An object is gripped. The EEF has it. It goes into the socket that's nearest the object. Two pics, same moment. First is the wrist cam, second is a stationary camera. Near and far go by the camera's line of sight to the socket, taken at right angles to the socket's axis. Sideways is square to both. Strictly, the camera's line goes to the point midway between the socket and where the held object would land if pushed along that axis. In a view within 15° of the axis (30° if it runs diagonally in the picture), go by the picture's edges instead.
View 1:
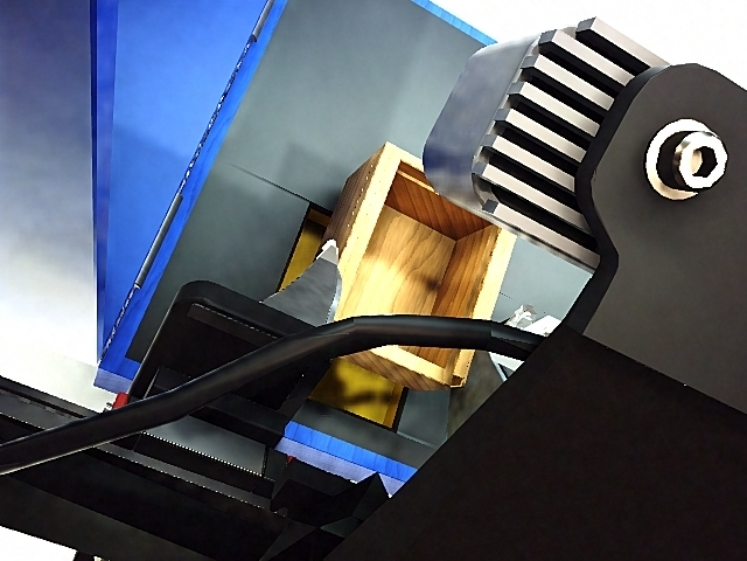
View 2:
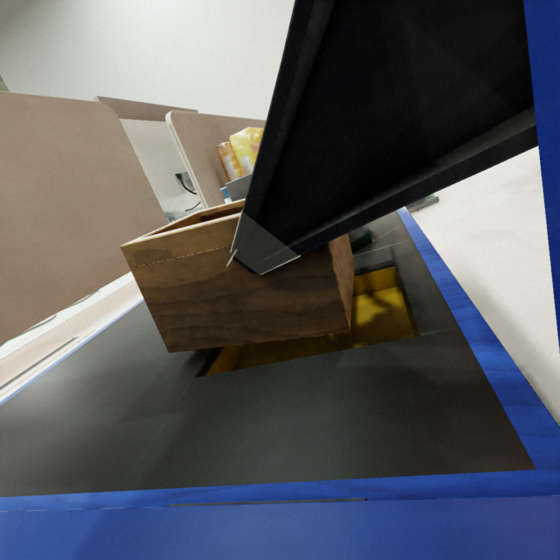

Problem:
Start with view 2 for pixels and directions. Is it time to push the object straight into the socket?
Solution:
No. Tilt the object's back end 5° left and 2° away from the camera, pivoting on its leading end. Shift the object 10.1 mm right and 9.0 mm toward the camera. Then guide it straight in.
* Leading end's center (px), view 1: (381, 283)
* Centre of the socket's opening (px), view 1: (352, 315)
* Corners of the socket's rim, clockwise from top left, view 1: (311, 202), (443, 266), (395, 432), (245, 372)
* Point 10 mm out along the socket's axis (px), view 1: (364, 308)
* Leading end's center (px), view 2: (271, 305)
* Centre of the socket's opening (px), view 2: (307, 310)
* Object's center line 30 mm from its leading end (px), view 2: (244, 218)
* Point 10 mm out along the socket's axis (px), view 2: (296, 282)
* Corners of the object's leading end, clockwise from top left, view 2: (226, 289), (355, 266), (350, 333), (168, 353)
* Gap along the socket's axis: 2.6 mm
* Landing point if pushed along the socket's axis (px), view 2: (274, 312)
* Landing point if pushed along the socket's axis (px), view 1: (378, 285)

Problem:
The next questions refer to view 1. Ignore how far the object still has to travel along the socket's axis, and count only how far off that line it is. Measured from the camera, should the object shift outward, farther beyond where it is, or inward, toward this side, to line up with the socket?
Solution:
Inward

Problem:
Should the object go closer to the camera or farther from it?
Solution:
Closer

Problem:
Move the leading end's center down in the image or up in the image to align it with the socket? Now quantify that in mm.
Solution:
Down, 4.2 mm

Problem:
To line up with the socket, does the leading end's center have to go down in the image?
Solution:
Yes
